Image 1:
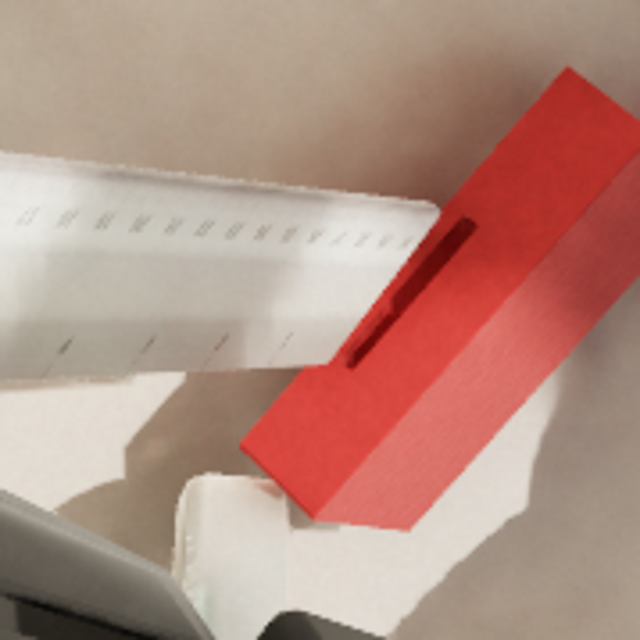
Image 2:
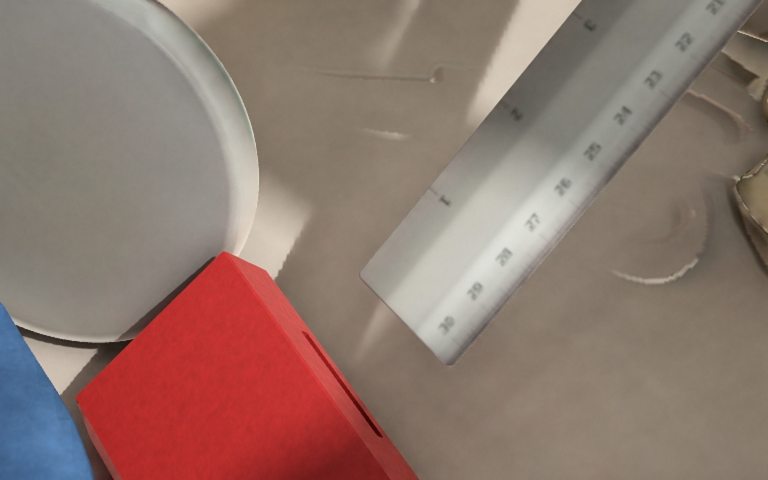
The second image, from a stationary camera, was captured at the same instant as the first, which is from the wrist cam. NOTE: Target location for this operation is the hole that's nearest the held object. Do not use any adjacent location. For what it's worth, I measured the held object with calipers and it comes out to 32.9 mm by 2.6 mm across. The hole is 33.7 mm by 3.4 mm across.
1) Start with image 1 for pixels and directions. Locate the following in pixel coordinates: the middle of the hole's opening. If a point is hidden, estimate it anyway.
[407, 293]

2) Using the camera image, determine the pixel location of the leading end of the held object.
[379, 284]

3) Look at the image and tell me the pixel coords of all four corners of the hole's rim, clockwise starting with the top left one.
[464, 213], [479, 226], [351, 372], [337, 359]

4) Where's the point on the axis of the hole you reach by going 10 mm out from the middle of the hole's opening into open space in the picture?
[389, 286]

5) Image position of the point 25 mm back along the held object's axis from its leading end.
[324, 283]

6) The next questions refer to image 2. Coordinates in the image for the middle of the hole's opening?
[341, 382]

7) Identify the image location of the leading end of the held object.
[402, 321]

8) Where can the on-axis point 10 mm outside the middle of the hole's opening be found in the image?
[371, 354]

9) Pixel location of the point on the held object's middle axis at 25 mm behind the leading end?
[472, 237]

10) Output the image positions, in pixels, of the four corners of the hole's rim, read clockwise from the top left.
[300, 329], [306, 332], [384, 438], [377, 436]

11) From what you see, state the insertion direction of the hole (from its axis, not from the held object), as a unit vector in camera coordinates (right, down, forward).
[-0.71, 0.69, 0.14]

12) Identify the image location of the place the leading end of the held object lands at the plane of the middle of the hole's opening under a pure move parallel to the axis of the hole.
[337, 382]

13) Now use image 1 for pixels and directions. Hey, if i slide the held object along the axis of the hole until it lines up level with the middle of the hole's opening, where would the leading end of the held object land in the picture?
[419, 299]

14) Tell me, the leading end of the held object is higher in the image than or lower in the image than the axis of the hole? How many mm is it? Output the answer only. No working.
0 mm

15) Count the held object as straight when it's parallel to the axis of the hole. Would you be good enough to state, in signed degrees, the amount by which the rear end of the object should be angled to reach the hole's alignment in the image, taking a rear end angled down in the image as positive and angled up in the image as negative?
-6.6°

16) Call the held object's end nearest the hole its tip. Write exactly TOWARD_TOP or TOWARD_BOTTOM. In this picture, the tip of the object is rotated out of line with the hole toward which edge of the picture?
TOWARD_TOP

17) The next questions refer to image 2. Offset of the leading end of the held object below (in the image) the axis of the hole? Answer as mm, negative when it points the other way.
-1

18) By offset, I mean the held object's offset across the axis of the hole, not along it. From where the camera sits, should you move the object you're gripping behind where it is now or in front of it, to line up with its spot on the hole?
Behind

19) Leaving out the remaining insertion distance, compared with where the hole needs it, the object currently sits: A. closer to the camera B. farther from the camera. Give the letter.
A
